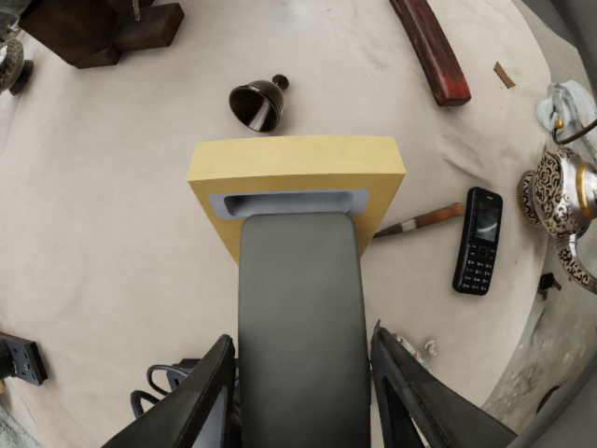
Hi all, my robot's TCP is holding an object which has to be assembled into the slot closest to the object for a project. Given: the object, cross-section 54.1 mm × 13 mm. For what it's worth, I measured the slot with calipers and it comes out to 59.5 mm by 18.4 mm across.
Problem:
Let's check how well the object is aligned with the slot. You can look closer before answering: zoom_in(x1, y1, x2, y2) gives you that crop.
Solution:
zoom_in(120, 98, 470, 448)
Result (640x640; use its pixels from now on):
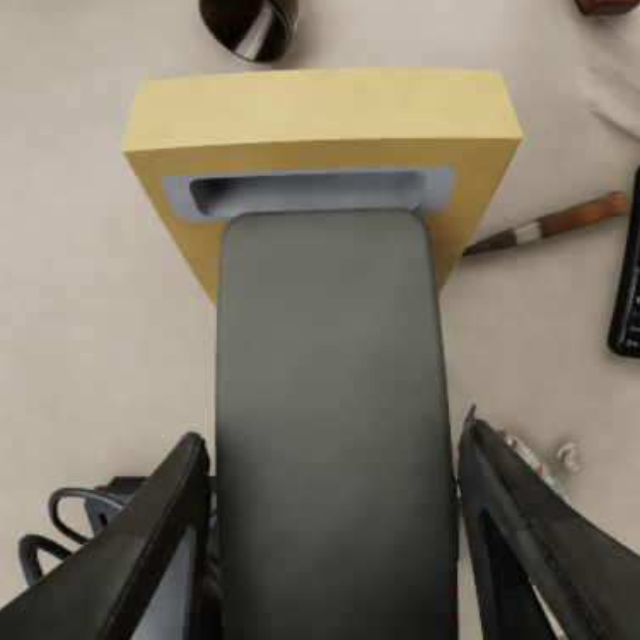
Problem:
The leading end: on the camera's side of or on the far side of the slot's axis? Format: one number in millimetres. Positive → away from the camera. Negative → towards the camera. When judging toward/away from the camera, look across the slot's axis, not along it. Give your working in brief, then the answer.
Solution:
Leading end at (324, 216), slot at (308, 195)
Gap along the axis ≈ 1.9 mm
Pushed straight in, it lands at (323, 210)
Its miss has a component of 15.4 px away from the camera
Scale that way ≈ 2.04 px/mm
Offset = 15.4 / 2.04 = 7.5 mm
=> +7.5
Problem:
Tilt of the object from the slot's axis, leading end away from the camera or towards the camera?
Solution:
towards
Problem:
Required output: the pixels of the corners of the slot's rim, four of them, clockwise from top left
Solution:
(185, 179), (429, 171), (418, 210), (201, 217)
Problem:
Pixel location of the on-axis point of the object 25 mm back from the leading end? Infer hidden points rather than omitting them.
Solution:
(327, 308)
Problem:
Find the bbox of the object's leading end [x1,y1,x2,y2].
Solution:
[235, 203, 412, 228]
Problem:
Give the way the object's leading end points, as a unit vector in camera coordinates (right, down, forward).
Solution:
[-0.04, -0.91, 0.40]
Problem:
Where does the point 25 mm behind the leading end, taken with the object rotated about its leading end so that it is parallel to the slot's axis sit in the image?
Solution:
(327, 305)
